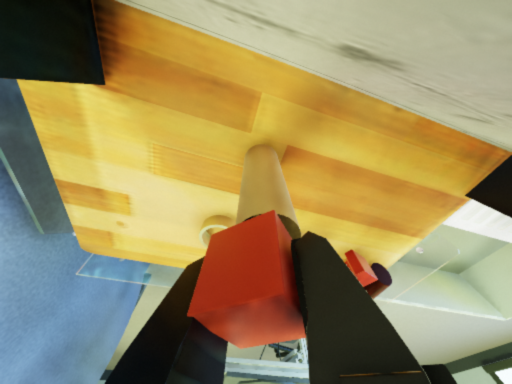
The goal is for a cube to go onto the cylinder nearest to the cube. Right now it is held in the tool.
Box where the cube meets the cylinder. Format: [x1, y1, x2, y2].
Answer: [170, 190, 360, 380]
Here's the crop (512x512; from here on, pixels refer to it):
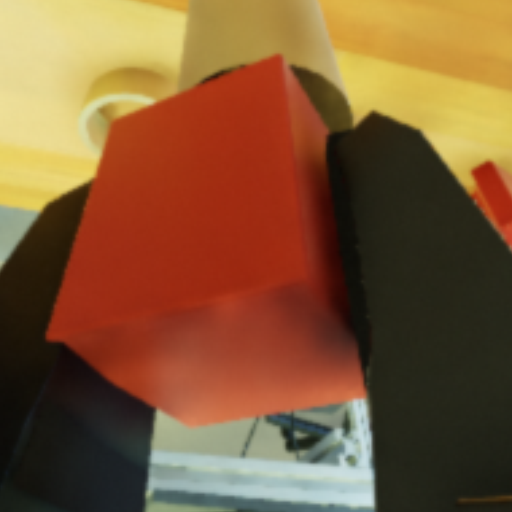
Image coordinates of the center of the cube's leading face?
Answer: (237, 145)
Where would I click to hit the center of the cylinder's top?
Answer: (262, 131)
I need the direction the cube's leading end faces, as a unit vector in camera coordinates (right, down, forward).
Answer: [0.01, -0.55, 0.84]
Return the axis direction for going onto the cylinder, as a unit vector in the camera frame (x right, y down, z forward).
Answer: [-0.01, -0.54, 0.84]
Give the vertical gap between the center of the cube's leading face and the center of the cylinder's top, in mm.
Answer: 0.5 mm
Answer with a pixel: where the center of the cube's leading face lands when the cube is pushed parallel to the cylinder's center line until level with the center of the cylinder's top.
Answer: (237, 142)
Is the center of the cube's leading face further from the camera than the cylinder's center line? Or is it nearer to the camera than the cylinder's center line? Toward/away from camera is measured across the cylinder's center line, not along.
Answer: further
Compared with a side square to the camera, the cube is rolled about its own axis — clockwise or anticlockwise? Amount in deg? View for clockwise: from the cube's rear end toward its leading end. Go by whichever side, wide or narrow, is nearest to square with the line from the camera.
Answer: anticlockwise, 28°
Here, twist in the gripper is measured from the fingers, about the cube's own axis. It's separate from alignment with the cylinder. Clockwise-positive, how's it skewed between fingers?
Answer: -10°
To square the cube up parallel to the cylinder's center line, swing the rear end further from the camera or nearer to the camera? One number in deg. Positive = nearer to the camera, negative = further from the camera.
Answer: 0
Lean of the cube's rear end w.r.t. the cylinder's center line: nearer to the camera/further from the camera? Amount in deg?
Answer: 0°
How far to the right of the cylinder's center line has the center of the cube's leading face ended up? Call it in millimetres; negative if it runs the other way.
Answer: -4.2
